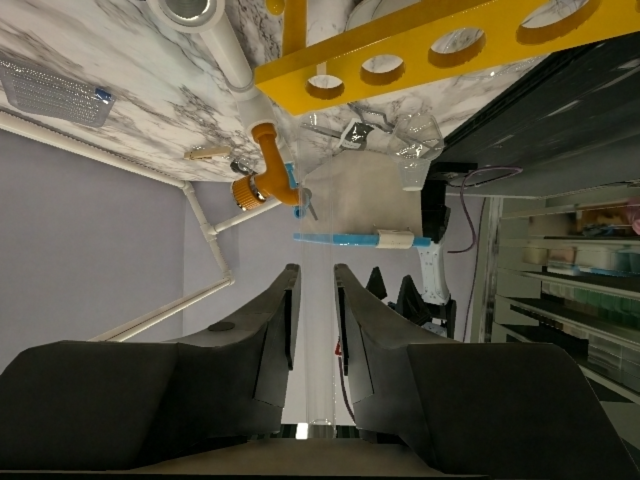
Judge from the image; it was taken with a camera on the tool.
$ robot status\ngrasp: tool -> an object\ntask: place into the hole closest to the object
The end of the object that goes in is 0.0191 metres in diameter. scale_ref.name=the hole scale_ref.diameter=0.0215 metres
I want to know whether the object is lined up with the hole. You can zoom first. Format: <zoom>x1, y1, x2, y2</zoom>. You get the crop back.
<zoom>190, 30, 390, 230</zoom>
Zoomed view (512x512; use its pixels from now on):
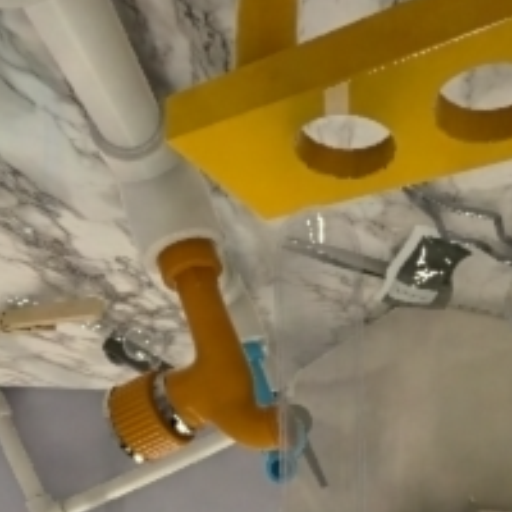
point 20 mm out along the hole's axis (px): [341, 241]
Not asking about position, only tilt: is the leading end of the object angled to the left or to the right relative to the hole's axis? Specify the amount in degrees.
left, 3.8°
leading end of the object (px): [316, 209]
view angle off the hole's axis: 58.7°
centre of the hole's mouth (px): [345, 149]
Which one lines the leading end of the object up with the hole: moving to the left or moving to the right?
right
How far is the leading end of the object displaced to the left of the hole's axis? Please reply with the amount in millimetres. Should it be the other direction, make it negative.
5.8
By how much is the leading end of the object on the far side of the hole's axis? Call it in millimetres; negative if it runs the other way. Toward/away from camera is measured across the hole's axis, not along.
0.6
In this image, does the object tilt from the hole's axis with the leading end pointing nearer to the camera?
yes
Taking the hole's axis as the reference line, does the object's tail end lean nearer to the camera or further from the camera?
further
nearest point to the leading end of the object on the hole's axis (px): [343, 209]
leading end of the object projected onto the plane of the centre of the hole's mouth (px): [318, 150]
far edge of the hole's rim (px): [343, 178]
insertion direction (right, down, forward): [0.04, -1.00, -0.02]
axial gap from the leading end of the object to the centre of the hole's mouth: 13.0 mm
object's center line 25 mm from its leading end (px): [319, 326]
